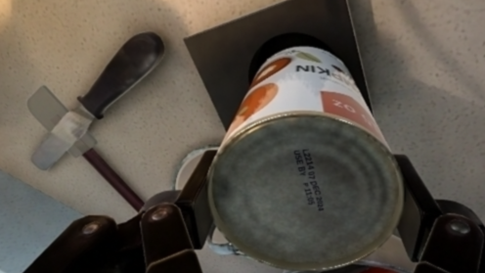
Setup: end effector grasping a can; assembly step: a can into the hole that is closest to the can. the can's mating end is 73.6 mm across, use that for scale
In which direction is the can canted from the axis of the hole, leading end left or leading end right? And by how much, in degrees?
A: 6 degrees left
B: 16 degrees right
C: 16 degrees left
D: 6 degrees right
A
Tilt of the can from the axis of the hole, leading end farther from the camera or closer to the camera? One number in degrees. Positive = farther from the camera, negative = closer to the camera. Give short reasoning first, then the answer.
Leading end at (302, 97)
50 mm back along its center line: (302, 129)
If it were straight, that would be at (290, 132)
The difference has a component of 6.5 px closer to the camera
At about 1.53 px/mm, that's 6.5 / 1.53 = 4.2 mm
Its tail end leans asin(4.2 / 50) = 5° that way, so its leading end points farther from the camera
=> 5
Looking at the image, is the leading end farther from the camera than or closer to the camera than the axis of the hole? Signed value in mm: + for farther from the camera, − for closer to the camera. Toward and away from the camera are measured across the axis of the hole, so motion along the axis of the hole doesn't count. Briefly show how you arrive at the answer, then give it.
Leading end at (302, 97), hole at (294, 81)
Gap along the axis ≈ 20.5 mm
Pushed straight in, it lands at (305, 87)
Its miss has a component of 1.2 px farther from the camera
Scale that way ≈ 1.21 px/mm
Offset = 1.2 / 1.21 = 1.0 mm
=> 1.0
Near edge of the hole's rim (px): (311, 35)
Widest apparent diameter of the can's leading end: 103 px
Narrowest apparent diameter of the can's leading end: 97 px
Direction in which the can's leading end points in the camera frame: [0.08, -0.43, 0.90]
